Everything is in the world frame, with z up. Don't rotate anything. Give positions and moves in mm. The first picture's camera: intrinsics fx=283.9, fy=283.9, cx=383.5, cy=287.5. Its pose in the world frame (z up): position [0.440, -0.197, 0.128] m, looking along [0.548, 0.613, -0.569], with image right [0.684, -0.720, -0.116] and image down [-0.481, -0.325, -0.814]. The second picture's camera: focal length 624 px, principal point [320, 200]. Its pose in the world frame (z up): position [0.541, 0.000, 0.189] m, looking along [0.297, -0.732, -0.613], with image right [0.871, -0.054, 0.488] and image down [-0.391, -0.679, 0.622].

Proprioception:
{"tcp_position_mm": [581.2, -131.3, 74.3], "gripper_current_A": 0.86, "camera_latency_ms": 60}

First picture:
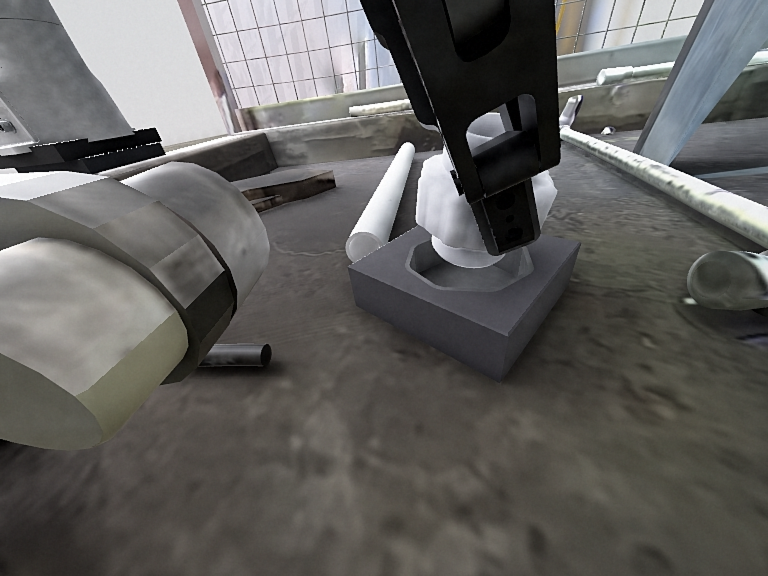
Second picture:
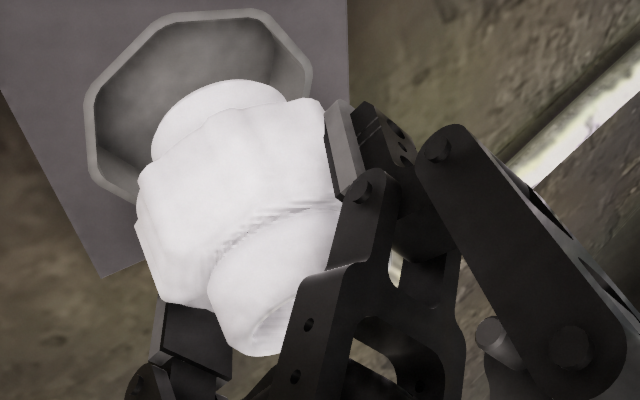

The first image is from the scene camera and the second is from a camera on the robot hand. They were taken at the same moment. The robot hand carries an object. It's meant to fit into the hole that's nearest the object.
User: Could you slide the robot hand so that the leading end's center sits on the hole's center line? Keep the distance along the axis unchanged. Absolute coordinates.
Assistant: [579.4, -131.7, 74.3]
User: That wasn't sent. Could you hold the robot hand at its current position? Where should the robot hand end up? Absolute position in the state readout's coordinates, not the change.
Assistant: [581.2, -131.3, 74.3]
